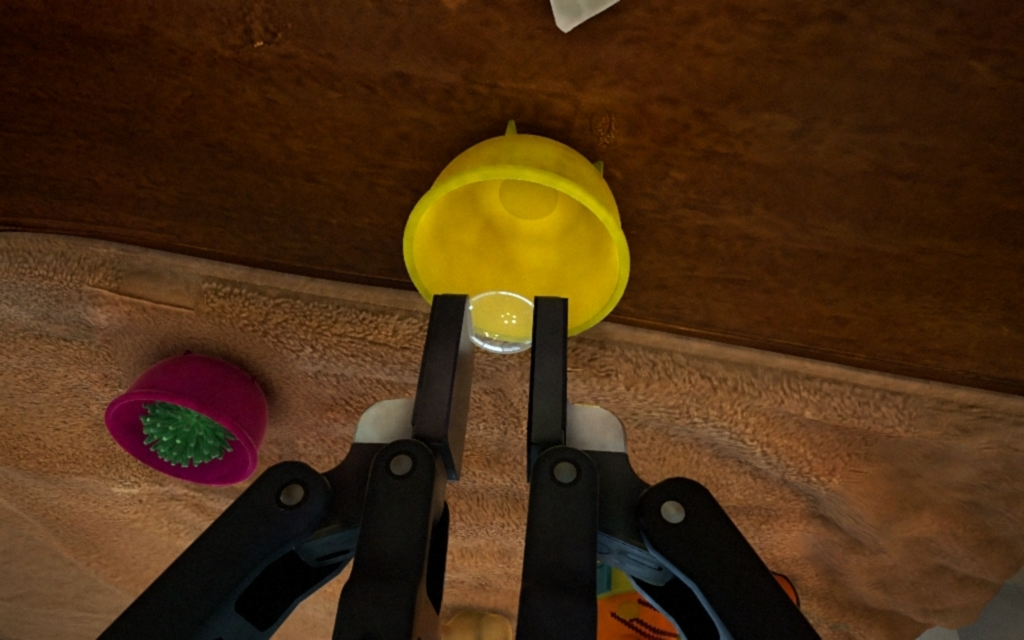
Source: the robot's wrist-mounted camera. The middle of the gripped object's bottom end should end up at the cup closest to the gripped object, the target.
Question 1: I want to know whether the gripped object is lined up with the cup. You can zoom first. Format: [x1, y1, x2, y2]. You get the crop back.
[350, 130, 740, 520]
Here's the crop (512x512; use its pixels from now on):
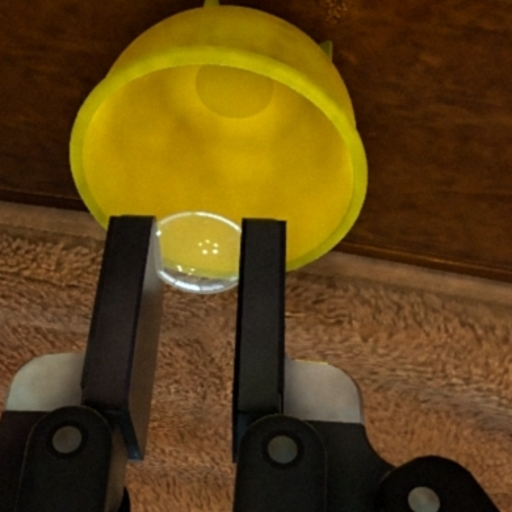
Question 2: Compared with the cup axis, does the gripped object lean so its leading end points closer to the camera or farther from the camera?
closer
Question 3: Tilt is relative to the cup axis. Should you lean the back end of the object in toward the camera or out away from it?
toward
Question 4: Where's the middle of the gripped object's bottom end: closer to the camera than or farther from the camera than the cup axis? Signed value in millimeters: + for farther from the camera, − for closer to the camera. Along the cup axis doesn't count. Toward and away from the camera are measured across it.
-4.9
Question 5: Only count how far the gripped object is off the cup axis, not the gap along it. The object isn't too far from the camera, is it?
No, it isn't.
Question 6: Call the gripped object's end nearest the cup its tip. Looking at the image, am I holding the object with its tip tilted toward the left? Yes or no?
Yes
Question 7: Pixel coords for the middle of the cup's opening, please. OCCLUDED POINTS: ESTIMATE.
(215, 181)
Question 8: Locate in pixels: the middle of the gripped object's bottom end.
(201, 240)
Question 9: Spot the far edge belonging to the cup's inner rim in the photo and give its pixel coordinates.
(197, 270)
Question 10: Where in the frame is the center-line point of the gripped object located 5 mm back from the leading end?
(198, 262)
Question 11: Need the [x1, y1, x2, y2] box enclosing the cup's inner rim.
[82, 65, 353, 272]
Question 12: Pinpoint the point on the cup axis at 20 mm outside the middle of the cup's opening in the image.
(201, 253)
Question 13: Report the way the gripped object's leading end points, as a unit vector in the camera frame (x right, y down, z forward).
[0.06, -0.77, 0.64]
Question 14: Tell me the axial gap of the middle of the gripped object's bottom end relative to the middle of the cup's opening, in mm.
21.5 mm
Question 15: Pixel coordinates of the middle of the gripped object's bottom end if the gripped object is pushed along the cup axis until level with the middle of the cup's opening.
(216, 162)
